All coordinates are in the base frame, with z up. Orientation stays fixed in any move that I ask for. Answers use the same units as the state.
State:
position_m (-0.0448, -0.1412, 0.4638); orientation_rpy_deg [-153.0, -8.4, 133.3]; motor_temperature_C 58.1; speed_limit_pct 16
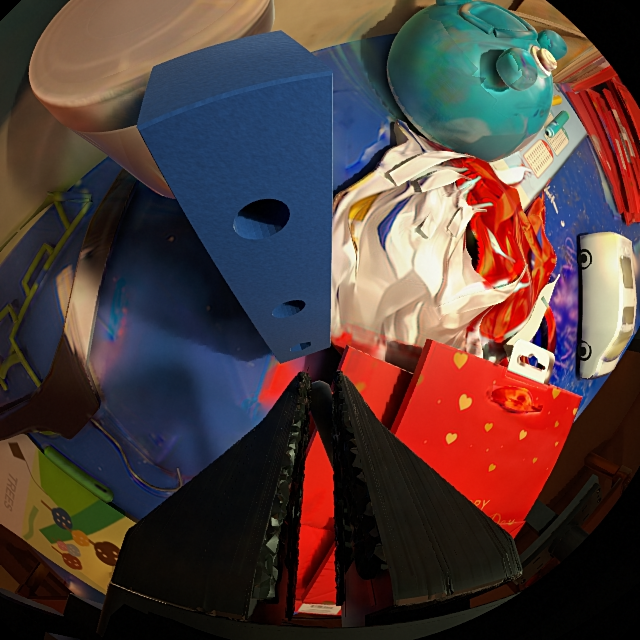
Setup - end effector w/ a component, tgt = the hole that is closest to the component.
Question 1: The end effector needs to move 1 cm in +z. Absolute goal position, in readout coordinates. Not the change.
(-0.0448, -0.1412, 0.4738)
